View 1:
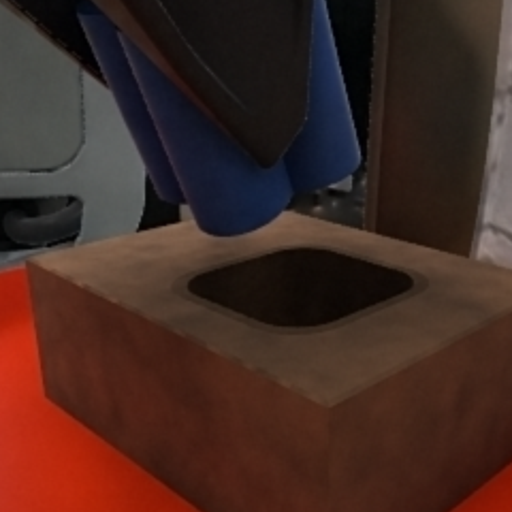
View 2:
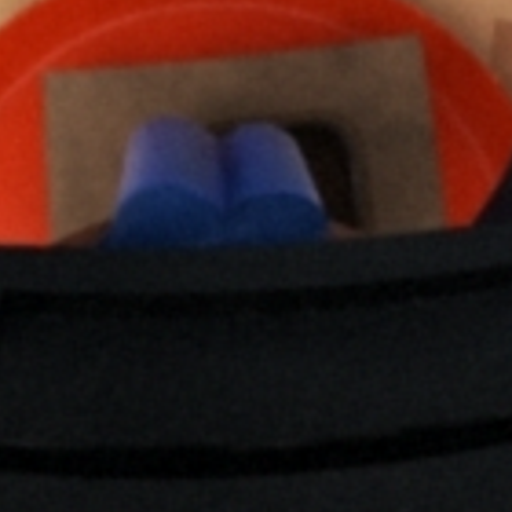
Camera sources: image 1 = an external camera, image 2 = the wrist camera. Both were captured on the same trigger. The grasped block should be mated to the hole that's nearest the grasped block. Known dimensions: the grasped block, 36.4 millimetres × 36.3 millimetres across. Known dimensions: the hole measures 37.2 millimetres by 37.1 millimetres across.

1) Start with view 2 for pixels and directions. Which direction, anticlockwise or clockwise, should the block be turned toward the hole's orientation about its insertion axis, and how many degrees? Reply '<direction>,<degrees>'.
anticlockwise,11
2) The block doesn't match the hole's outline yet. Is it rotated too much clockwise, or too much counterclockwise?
It's rotated too much clockwise.
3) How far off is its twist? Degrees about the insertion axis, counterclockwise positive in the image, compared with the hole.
-11
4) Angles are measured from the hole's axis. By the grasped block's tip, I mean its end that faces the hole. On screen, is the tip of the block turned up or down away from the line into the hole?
up
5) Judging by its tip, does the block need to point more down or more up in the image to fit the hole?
down
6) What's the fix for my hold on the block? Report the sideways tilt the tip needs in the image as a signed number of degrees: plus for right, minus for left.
6°
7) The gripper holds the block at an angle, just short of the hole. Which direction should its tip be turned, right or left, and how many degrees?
Right, 6 degrees
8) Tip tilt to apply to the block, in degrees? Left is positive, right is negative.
-6°
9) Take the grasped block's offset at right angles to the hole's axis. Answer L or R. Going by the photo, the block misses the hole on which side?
L
